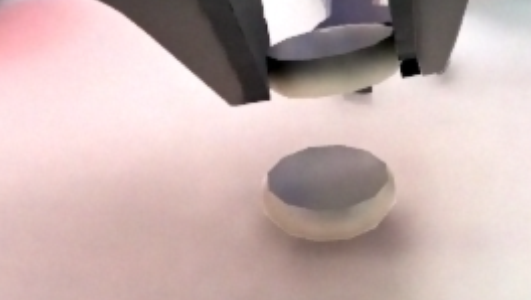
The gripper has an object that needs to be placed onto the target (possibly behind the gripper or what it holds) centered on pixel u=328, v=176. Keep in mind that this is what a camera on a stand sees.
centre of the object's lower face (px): (336, 79)
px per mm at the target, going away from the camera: 4.4
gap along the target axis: 14.2 mm
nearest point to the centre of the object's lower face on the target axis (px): (321, 72)
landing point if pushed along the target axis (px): (343, 183)

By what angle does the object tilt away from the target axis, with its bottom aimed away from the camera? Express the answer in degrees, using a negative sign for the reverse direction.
-14

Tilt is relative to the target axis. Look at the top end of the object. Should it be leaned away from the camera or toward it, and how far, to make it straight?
Toward the camera, 14 degrees

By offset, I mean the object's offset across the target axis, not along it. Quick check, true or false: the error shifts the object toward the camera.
True

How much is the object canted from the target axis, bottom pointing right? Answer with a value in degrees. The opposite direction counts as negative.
7
